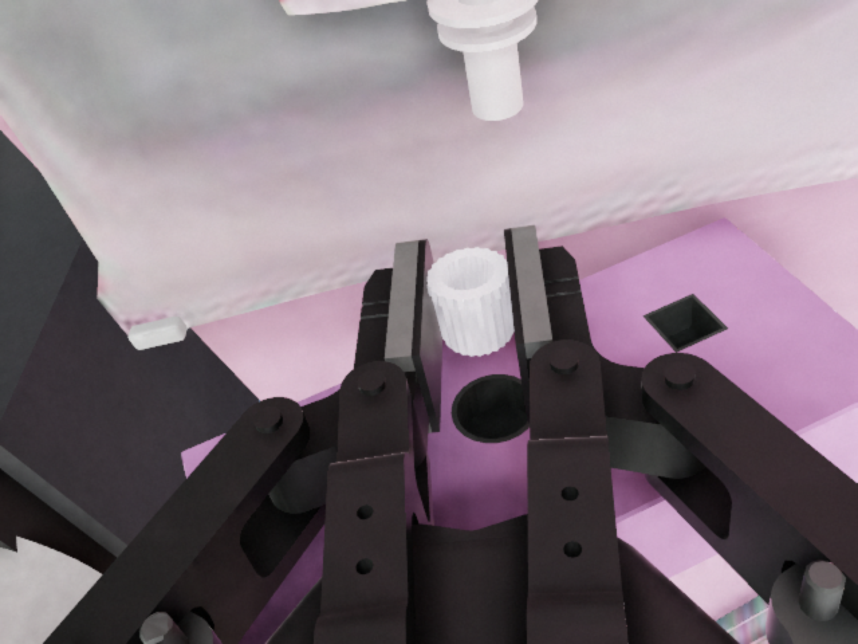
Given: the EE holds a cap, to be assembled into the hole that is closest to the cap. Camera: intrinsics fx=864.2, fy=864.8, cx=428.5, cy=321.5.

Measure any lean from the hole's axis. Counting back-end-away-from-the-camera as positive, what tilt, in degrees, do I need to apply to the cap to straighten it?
-4 degrees

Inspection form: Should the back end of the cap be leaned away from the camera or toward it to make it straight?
The back end should be leaned 4° toward the camera.

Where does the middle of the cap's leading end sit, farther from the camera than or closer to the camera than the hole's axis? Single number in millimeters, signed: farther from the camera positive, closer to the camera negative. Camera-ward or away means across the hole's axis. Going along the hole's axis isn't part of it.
7.9

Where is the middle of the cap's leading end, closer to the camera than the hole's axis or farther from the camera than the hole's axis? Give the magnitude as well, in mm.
farther, 7.9 mm

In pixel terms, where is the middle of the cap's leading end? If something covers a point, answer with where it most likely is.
[479, 334]

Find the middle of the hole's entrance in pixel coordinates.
[494, 407]

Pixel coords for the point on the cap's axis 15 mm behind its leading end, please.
[469, 281]

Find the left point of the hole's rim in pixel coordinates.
[456, 415]

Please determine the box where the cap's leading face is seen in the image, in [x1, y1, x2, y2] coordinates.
[443, 310, 515, 359]

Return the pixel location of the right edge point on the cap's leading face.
[514, 327]

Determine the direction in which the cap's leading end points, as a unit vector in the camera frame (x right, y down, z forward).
[0.18, 0.74, 0.65]

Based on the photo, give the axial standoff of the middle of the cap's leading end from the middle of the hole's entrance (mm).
15.5 mm

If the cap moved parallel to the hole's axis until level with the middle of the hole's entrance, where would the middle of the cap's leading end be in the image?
[489, 381]
